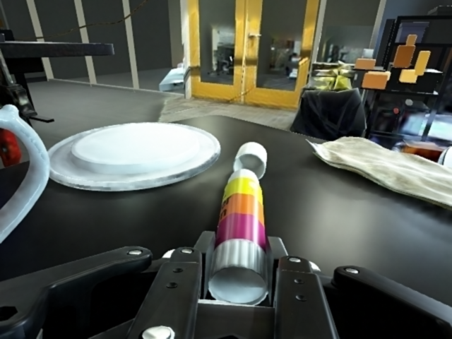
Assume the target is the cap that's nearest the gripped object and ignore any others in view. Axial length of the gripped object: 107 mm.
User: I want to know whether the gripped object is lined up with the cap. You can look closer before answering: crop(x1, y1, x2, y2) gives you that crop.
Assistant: crop(170, 90, 320, 240)
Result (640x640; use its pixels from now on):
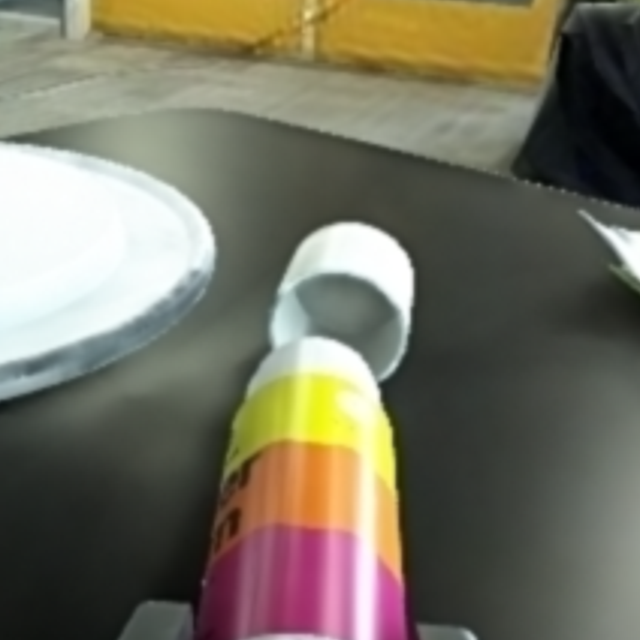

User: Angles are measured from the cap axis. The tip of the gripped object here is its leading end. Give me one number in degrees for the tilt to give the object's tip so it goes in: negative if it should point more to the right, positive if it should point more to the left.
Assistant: -6°

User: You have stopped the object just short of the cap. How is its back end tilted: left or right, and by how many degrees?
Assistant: Right, 6°

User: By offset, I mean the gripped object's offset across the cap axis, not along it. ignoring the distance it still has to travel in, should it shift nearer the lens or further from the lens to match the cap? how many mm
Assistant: nearer the lens, 1.9 mm

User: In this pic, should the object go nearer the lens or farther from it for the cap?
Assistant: Nearer

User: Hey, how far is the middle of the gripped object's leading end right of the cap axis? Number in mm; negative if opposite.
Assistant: -1.4

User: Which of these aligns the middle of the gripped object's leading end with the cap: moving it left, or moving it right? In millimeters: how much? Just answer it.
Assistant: Right, 1.4 mm
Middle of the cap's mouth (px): (336, 332)
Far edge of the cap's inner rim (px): (321, 386)
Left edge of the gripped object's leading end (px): (255, 377)
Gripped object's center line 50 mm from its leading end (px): (305, 540)
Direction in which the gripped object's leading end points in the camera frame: [0.09, -0.44, 0.89]
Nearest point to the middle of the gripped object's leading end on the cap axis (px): (322, 383)
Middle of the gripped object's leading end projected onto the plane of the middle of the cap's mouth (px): (328, 338)
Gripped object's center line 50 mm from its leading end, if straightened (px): (272, 537)
